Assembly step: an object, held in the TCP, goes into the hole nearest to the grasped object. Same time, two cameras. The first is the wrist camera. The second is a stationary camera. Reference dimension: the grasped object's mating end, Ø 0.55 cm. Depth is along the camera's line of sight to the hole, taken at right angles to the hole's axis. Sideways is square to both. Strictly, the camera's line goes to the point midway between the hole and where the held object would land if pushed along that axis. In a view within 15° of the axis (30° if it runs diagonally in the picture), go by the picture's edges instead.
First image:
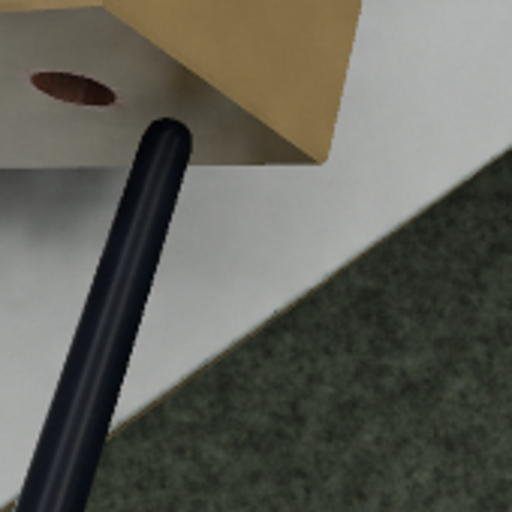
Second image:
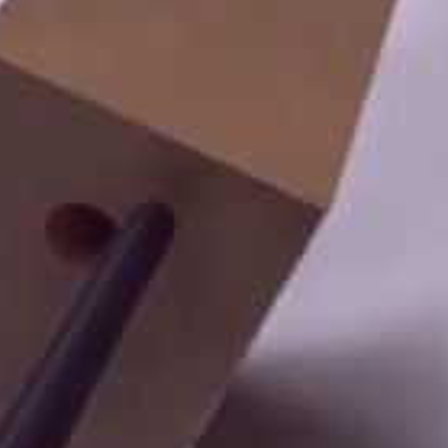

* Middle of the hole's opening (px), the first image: [73, 89]
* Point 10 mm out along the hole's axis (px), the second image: [44, 303]
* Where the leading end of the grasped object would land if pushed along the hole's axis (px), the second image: [161, 205]
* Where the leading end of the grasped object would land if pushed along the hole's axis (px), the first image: [176, 111]
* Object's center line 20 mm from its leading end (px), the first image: [101, 347]
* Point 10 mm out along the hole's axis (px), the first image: [46, 203]

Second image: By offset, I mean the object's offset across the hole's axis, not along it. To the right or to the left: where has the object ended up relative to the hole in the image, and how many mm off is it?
To the right, 4.9 mm

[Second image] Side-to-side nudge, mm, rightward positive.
-4.9 mm
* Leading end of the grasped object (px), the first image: [174, 120]
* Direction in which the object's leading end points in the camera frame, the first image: [0.30, -0.95, 0.09]

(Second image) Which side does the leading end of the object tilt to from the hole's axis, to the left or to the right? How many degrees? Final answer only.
2° right

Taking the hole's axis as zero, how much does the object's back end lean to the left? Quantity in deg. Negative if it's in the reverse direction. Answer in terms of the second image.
2
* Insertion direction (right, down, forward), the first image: [0.22, -0.97, 0.12]
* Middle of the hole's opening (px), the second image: [83, 235]

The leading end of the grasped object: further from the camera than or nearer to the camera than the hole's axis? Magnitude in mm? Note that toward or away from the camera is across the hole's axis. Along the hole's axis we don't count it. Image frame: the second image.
7.2 mm nearer

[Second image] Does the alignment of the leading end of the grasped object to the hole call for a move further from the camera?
Yes
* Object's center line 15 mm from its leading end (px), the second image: [95, 326]
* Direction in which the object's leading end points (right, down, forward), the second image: [0.38, -0.61, 0.70]
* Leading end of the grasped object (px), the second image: [159, 211]

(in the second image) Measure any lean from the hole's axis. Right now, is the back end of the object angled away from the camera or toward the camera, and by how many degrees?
Away from the camera, 5 degrees

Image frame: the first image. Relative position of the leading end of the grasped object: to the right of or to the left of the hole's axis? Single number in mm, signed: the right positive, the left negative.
8.7

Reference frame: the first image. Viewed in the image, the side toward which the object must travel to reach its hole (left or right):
Left
